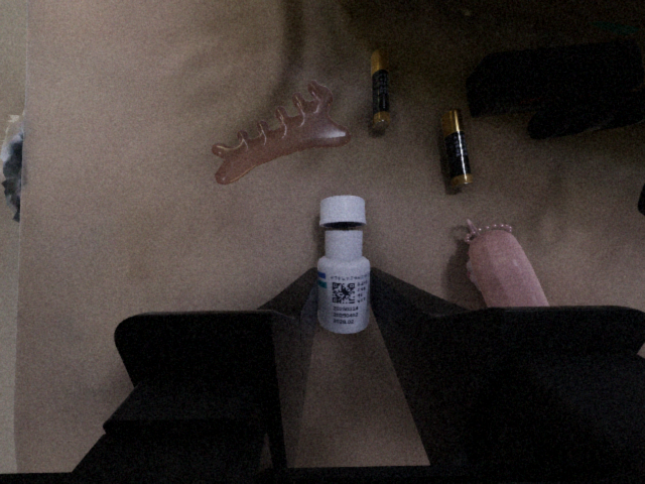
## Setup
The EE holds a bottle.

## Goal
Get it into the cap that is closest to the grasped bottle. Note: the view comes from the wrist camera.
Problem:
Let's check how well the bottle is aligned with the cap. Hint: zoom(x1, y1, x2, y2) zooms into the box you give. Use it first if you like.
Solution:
zoom(240, 190, 420, 370)
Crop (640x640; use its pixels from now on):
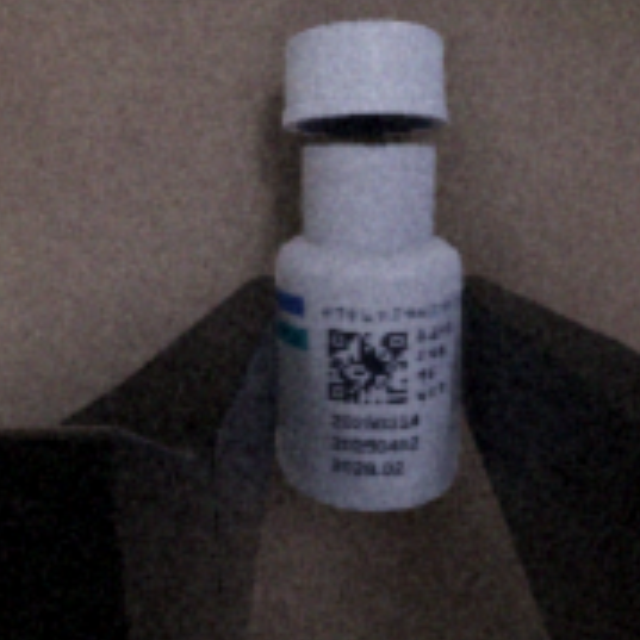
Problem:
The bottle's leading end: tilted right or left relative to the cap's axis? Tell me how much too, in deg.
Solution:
1.3° right
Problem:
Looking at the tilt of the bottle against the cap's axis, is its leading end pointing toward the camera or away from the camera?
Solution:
Toward
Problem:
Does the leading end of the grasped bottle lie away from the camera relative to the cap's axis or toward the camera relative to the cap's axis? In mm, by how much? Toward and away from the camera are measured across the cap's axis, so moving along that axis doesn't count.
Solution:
Can't tell exactly from this view: somewhere between 12.0 mm toward and 4.0 mm away. I'd look again from closer, or from another side.
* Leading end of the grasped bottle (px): [367, 146]
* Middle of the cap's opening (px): [364, 126]
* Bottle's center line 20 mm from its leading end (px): [367, 282]
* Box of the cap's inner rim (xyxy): [294, 114, 435, 135]
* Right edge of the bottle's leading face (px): [434, 146]
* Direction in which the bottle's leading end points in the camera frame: [-0.01, -1.00, -0.08]
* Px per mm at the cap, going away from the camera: 0.9
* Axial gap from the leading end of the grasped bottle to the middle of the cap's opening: 3.6 mm
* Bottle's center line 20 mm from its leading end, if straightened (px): [370, 285]
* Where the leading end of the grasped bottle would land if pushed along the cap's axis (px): [367, 121]
